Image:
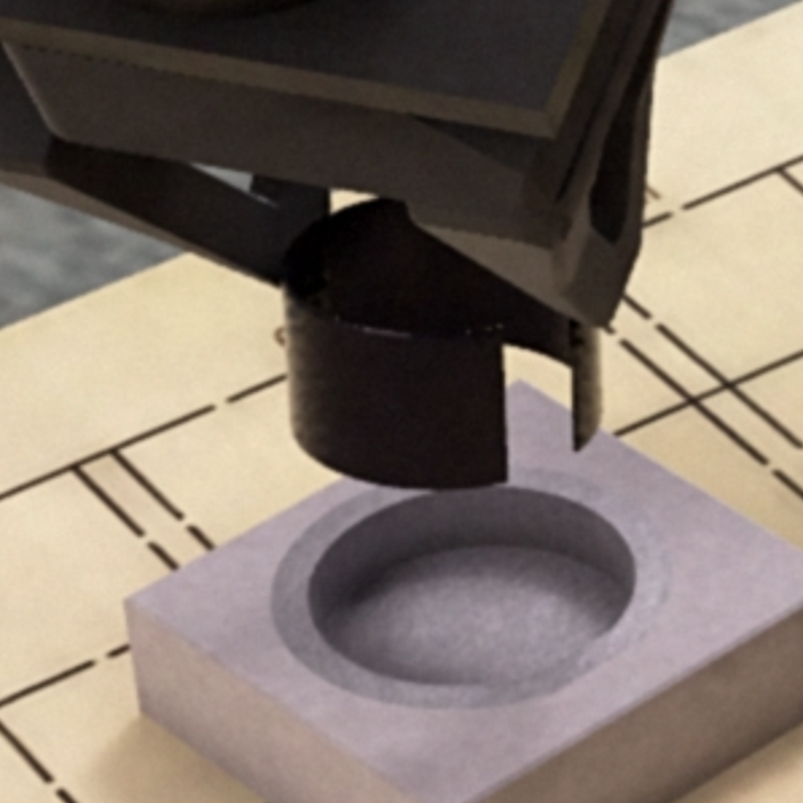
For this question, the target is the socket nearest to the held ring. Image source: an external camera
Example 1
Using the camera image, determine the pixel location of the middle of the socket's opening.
[471, 583]

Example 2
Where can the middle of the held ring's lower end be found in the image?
[446, 412]

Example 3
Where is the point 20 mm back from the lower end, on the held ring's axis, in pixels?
[440, 284]

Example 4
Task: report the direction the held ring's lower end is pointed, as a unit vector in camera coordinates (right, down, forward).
[0.01, 0.86, 0.52]

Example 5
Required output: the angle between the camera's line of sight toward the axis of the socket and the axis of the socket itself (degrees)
53 deg

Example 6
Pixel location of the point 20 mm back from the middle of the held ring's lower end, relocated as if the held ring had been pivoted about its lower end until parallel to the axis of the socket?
[433, 293]

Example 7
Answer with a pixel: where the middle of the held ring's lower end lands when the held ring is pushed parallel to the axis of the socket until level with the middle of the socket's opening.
[463, 569]

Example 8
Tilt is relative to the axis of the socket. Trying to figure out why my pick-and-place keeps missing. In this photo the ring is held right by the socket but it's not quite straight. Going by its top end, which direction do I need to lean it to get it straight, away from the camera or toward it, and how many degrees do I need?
Toward the camera, 6°

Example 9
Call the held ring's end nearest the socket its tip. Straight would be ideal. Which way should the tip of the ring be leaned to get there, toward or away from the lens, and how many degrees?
Away from the lens, 6°

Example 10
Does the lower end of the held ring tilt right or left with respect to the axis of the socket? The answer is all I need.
Left

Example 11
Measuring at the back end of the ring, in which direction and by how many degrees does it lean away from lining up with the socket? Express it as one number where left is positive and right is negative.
-3°

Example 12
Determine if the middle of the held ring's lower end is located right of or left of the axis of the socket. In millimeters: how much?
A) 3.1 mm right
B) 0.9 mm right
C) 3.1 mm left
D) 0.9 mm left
D

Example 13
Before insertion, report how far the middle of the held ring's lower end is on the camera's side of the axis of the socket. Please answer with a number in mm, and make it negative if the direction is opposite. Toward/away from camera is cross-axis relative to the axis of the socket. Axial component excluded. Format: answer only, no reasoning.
-3.6

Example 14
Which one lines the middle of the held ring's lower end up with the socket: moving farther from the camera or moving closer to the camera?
Closer

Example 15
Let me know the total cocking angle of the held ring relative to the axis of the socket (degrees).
7 deg
